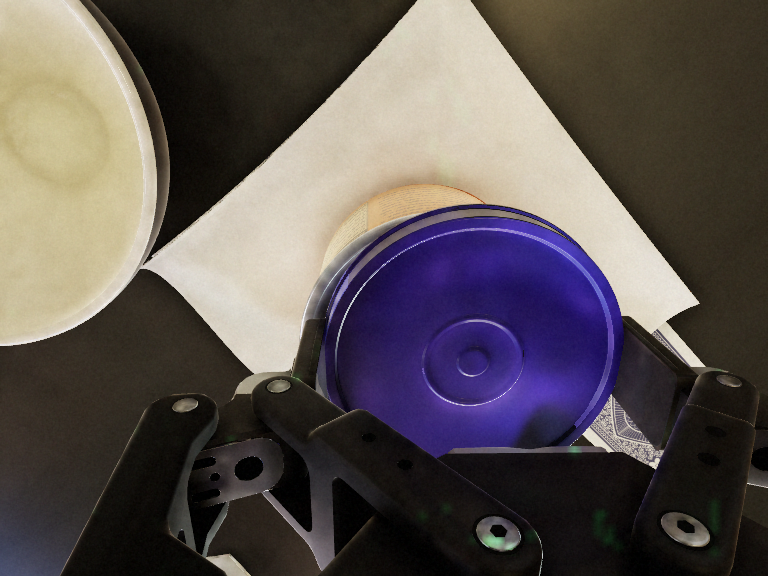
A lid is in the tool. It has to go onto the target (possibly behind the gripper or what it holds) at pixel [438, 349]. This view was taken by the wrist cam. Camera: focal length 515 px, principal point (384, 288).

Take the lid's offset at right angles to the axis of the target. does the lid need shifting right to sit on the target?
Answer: no
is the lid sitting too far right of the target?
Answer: yes
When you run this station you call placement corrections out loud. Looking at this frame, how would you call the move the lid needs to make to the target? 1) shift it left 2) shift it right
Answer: 1
